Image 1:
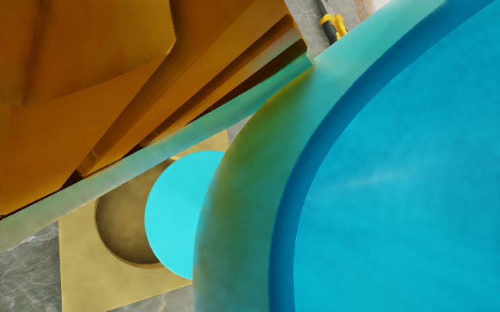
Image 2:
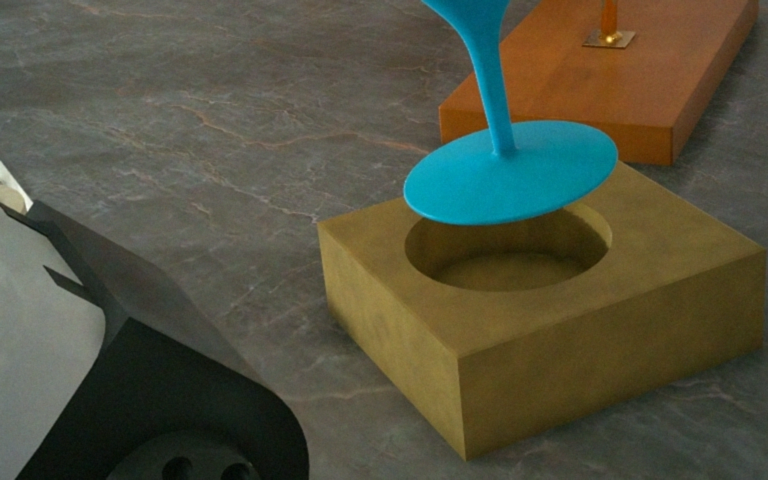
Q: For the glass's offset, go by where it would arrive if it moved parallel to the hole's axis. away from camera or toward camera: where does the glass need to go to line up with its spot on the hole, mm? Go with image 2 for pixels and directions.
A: away from camera, 24.5 mm
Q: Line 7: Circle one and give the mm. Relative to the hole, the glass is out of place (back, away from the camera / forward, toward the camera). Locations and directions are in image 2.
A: Forward, toward the camera, 24.5 mm
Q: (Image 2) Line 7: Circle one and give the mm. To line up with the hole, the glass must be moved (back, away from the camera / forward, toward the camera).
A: Back, away from the camera, 24.5 mm
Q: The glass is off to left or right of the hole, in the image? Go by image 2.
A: Right
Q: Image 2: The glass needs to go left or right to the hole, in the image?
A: Left
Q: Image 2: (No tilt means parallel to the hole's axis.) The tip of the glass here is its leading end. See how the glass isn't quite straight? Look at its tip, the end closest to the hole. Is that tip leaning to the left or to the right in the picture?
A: Right
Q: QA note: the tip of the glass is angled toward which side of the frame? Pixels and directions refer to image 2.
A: Right
